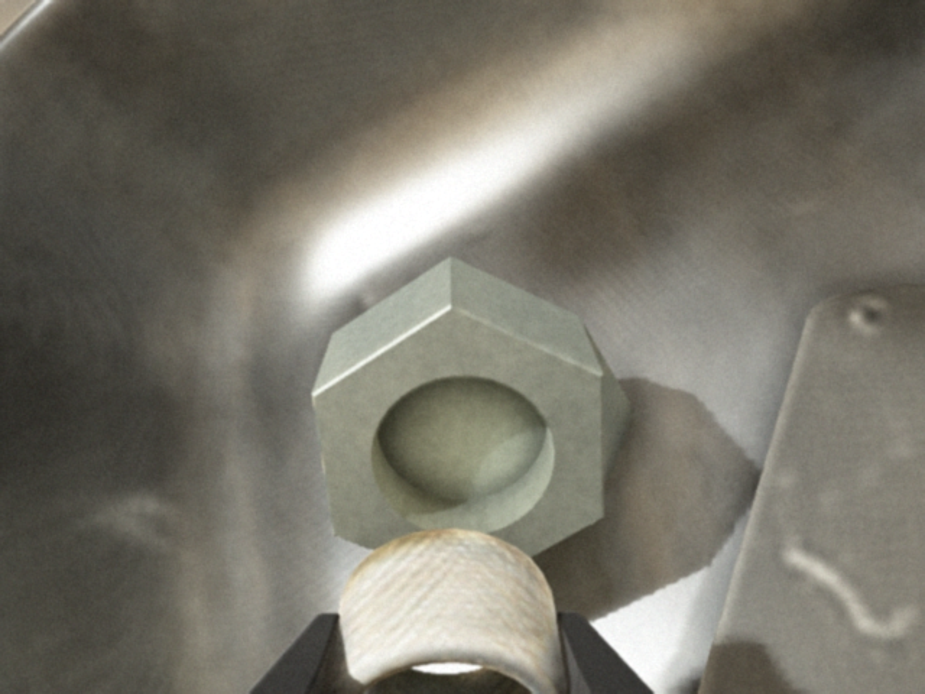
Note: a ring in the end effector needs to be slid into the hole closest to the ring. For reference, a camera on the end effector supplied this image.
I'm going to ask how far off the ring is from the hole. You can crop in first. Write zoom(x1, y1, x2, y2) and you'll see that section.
zoom(270, 224, 740, 694)
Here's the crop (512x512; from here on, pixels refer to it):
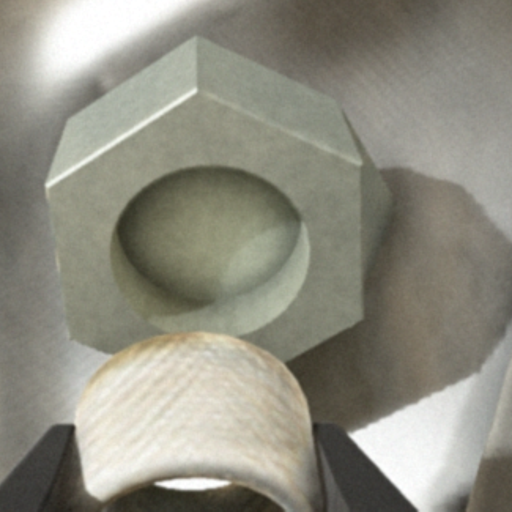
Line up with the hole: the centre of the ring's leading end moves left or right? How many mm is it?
2.8 mm right
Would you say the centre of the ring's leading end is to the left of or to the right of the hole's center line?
left
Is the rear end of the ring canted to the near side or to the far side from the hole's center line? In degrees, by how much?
5 degrees to the far side
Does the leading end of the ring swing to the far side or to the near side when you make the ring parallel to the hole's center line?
far side
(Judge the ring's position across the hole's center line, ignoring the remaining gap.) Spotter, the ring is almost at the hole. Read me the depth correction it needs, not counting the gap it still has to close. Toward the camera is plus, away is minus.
+3.2 mm
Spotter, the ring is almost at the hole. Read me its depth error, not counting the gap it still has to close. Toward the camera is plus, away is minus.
-3.2 mm
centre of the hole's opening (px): (209, 256)
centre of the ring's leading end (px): (192, 421)
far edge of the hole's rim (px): (210, 340)
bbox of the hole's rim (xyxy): [109, 165, 309, 339]
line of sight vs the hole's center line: 30 degrees
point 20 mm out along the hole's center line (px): (212, 327)
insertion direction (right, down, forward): [-0.01, -0.38, 0.93]
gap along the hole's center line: 35.8 mm
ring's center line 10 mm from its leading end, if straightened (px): (192, 478)
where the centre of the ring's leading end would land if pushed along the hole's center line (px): (193, 273)
